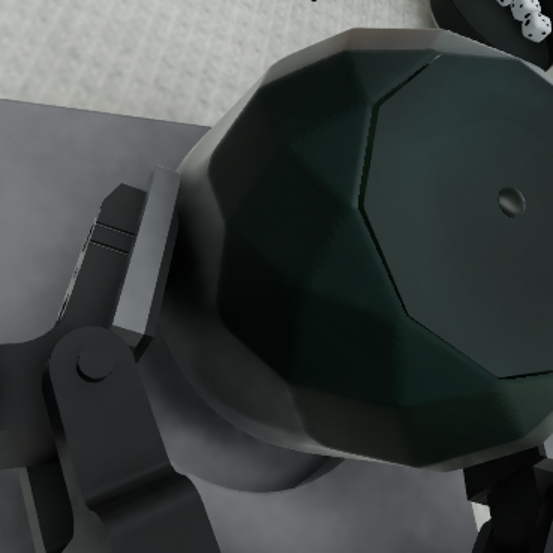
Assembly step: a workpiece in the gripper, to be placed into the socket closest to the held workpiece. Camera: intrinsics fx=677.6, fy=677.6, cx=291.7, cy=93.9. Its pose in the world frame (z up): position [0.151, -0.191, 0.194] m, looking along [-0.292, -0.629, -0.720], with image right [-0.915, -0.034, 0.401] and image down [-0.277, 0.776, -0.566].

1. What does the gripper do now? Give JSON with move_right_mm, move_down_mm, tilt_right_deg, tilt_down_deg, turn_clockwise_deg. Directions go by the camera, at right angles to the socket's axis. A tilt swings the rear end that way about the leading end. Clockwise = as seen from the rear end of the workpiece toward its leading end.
{"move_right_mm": -2.6, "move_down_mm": 2.8, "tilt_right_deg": 2, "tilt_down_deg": -16, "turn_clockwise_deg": 0}
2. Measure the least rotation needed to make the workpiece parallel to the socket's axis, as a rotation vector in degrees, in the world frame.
[16, -1, 0]
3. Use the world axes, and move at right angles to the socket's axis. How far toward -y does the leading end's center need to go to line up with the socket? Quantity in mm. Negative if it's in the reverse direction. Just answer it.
-2.9
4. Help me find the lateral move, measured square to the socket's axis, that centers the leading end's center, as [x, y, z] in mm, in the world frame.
[2.5, 2.9, 0.0]
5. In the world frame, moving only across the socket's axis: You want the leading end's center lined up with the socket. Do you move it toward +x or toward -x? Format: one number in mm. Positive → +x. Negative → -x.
2.5
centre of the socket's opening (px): (257, 317)
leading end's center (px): (320, 260)
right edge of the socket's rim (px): (390, 337)
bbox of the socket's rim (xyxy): [103, 182, 389, 492]
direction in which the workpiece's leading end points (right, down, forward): [-0.36, 0.34, 0.87]
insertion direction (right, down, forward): [-0.40, 0.57, 0.72]
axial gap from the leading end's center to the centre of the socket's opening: 31.7 mm
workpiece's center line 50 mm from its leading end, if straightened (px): (446, 146)
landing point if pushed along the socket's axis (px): (267, 308)
